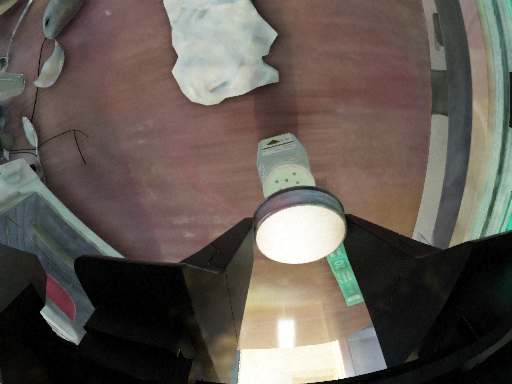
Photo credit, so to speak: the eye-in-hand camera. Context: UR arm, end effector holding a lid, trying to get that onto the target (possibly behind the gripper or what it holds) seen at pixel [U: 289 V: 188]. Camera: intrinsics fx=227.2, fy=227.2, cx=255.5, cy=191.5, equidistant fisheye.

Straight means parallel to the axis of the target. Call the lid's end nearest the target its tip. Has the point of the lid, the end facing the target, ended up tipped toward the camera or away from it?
Toward the camera

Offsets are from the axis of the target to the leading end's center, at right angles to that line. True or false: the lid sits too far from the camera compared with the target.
False

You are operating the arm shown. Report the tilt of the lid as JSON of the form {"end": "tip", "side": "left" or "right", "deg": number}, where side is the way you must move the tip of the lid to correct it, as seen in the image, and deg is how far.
{"end": "tip", "side": "left", "deg": 5}

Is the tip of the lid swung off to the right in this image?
Yes.
